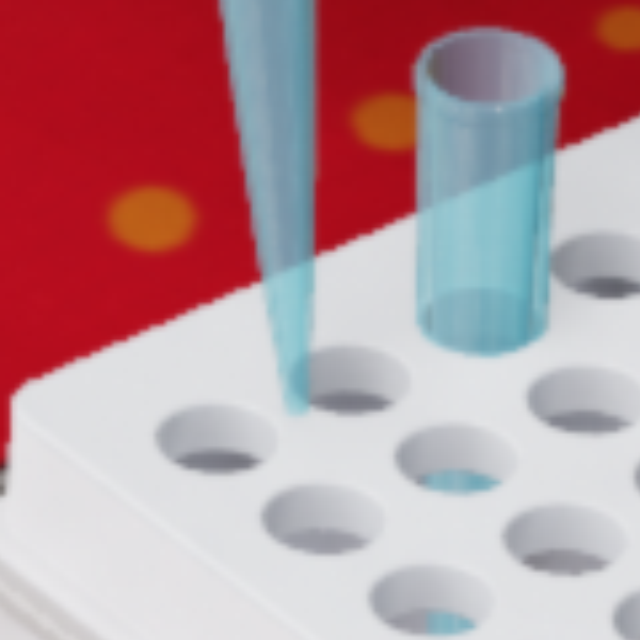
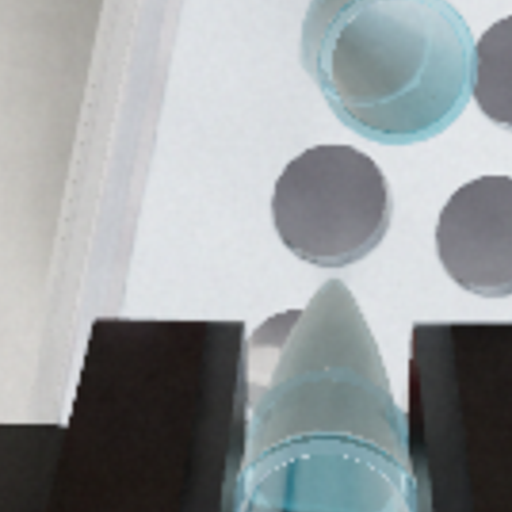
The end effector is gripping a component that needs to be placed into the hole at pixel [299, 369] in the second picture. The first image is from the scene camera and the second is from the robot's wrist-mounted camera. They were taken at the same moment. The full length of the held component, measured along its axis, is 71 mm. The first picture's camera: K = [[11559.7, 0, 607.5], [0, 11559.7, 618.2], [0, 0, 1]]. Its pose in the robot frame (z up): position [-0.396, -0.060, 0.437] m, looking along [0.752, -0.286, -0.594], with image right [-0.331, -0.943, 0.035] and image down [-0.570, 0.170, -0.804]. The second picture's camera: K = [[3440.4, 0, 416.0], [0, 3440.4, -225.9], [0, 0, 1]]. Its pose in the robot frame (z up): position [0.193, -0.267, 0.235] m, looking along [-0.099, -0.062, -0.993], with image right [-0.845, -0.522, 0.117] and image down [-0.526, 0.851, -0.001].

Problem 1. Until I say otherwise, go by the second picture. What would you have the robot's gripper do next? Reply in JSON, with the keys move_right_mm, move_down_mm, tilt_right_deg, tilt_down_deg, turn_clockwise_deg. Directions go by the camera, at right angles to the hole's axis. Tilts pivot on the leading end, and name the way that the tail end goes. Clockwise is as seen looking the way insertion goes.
{"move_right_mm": -2.1, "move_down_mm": 5.0, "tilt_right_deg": 6, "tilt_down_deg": 0, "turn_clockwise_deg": 0}
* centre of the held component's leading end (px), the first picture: (297, 410)
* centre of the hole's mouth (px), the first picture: (218, 436)
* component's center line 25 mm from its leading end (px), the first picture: (273, 63)
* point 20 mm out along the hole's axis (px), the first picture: (223, 170)
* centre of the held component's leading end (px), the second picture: (333, 289)
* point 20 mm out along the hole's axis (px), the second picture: (328, 429)
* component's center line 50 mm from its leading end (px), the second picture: (328, 446)
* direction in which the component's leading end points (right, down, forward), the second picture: [-0.02, 0.00, 1.00]
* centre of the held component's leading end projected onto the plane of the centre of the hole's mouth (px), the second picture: (333, 288)
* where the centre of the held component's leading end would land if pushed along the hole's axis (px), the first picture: (297, 414)
